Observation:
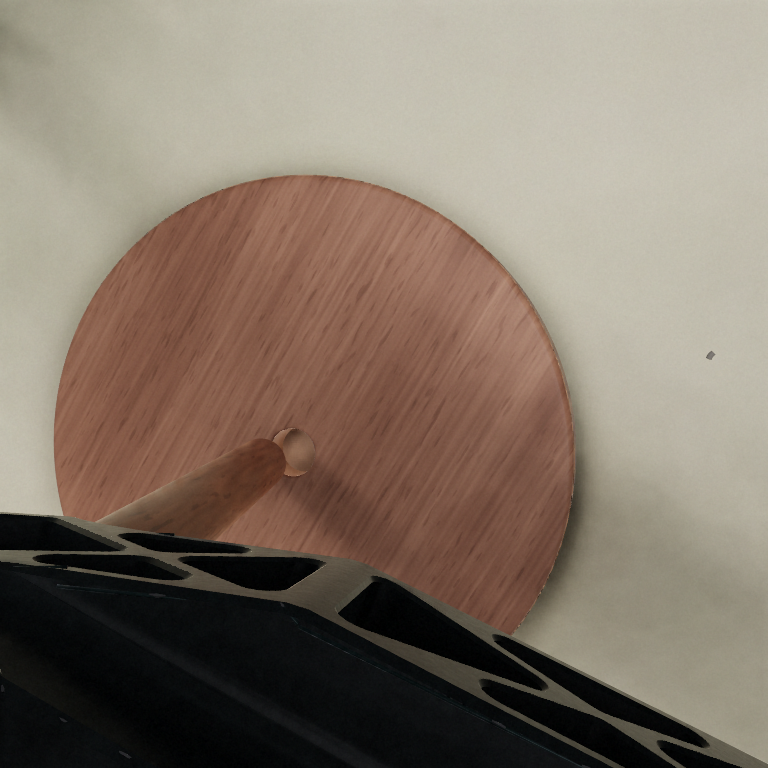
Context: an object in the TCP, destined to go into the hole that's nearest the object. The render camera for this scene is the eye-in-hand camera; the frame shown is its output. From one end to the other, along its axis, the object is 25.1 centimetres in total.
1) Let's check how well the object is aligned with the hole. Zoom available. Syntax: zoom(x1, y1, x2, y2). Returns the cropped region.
zoom(100, 360, 320, 580)
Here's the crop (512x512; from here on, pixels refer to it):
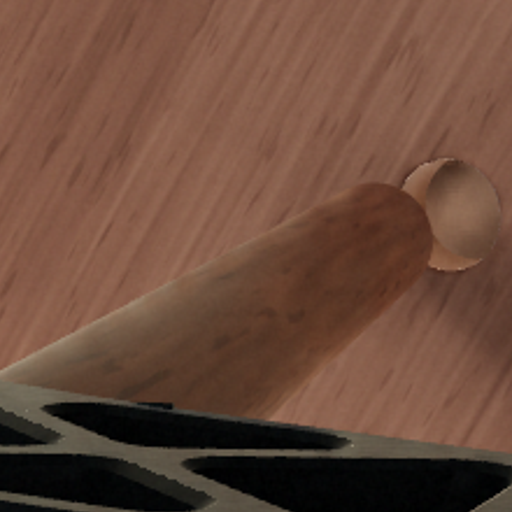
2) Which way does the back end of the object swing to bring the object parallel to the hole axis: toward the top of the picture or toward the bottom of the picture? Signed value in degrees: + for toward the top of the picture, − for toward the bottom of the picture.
3.8
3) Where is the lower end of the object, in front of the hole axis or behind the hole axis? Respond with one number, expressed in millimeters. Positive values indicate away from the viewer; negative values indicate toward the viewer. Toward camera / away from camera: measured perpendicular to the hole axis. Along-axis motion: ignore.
0
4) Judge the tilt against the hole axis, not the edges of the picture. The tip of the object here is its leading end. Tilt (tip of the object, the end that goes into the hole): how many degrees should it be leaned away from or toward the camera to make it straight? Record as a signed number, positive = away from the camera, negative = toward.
-12.2°
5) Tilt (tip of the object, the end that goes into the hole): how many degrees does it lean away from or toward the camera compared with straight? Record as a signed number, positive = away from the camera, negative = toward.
12.2°
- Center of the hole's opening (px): (445, 215)
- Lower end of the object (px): (376, 239)
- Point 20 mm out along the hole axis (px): (375, 238)
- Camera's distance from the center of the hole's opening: 22.4 cm
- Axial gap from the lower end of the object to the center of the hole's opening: 20 mm
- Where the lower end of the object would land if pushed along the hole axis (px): (445, 217)
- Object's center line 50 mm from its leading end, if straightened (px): (126, 320)
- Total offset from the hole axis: 0 mm
